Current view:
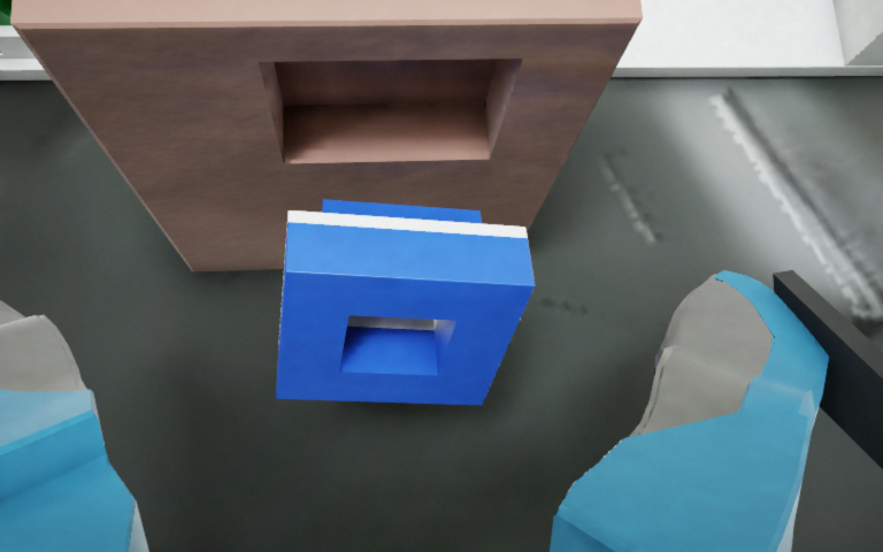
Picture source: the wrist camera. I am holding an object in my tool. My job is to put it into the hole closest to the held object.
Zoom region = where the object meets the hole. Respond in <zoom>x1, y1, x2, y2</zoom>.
<zoom>180, 0, 710, 530</zoom>
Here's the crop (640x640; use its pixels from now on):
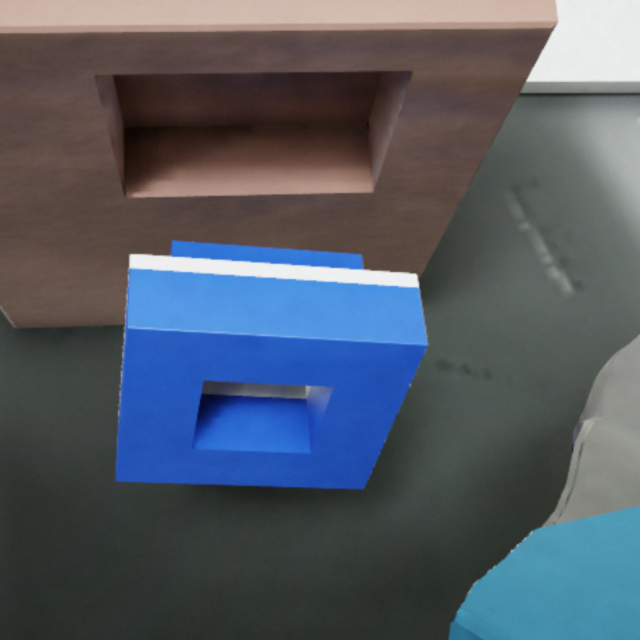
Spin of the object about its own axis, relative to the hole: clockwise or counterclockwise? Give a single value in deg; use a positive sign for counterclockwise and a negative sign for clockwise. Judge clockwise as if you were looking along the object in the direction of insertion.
-7
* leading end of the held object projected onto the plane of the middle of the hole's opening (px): [250, 186]
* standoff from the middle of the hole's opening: 22.0 mm
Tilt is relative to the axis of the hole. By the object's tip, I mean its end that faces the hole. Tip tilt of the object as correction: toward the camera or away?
As correction, the tip should be tilted 22° toward the camera.
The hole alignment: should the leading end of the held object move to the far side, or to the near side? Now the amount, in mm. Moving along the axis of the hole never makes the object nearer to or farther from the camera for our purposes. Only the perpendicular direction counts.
18.6 mm to the near side
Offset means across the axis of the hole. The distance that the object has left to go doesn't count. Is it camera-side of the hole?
No.
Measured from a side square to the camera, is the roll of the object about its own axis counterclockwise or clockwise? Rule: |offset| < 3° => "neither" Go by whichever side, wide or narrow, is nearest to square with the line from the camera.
clockwise
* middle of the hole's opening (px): [252, 141]
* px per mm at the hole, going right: 6.2
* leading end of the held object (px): [255, 305]
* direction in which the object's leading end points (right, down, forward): [-0.06, -0.80, 0.60]
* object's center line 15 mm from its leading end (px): [258, 377]
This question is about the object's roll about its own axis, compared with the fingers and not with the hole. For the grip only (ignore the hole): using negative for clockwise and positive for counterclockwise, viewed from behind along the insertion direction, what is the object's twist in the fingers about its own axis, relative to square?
-9°
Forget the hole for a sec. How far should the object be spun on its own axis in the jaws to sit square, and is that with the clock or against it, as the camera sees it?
9 degrees against the clock
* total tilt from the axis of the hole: 22°
